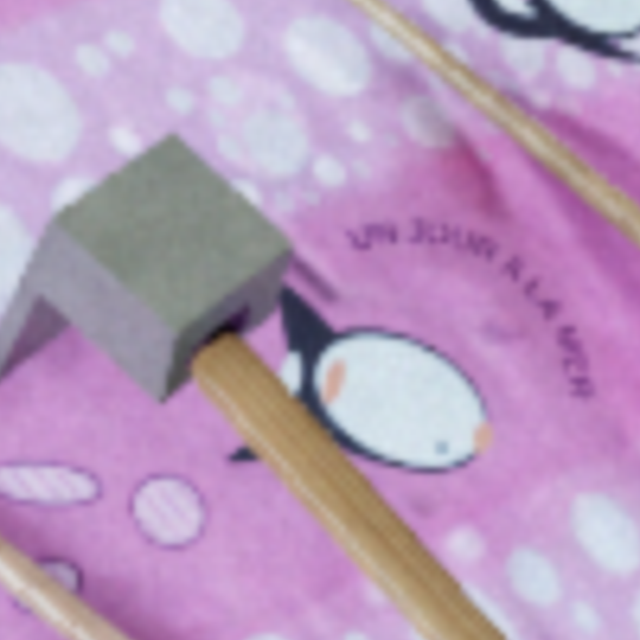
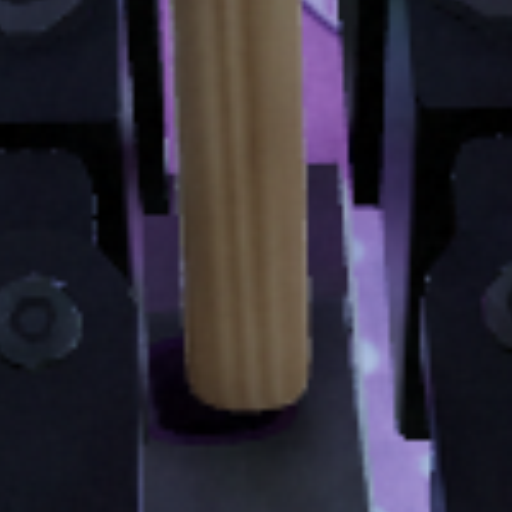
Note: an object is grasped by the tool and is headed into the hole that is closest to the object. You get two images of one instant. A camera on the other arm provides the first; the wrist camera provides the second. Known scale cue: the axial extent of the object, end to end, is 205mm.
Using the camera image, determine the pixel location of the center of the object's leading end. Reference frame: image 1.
(209, 348)
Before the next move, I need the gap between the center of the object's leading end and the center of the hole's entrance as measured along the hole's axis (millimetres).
0.5
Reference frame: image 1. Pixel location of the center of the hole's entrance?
(219, 337)
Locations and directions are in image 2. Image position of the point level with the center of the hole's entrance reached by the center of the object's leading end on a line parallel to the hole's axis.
(248, 388)
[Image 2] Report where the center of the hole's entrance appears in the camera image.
(214, 387)
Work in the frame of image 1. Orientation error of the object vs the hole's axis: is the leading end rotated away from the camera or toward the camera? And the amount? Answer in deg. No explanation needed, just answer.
2.6 deg toward
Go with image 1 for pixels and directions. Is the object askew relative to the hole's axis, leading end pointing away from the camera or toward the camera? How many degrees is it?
2.6 deg toward
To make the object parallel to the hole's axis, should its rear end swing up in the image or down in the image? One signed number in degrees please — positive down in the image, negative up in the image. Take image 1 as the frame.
-5.9
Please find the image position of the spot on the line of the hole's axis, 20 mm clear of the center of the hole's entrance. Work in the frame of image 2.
(192, 263)
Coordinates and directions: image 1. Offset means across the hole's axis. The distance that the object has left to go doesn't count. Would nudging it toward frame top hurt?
No
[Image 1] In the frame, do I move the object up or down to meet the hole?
up
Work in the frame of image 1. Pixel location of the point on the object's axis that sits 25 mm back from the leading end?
(304, 458)
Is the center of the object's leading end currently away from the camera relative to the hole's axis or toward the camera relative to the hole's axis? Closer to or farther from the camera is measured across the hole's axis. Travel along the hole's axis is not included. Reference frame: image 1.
Toward
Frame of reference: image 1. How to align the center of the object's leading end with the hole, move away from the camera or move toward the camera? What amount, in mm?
1.7 mm away
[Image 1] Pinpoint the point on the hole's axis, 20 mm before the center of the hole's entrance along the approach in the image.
(303, 414)
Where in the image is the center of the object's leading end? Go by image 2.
(248, 385)
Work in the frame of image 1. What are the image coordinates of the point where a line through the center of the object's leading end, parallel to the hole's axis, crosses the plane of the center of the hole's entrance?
(207, 346)
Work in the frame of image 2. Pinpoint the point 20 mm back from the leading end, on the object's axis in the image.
(243, 238)
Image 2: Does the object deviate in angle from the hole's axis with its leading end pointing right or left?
Left
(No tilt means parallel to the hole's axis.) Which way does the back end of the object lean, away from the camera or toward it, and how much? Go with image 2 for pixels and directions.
Away from the camera, 4.8 degrees.
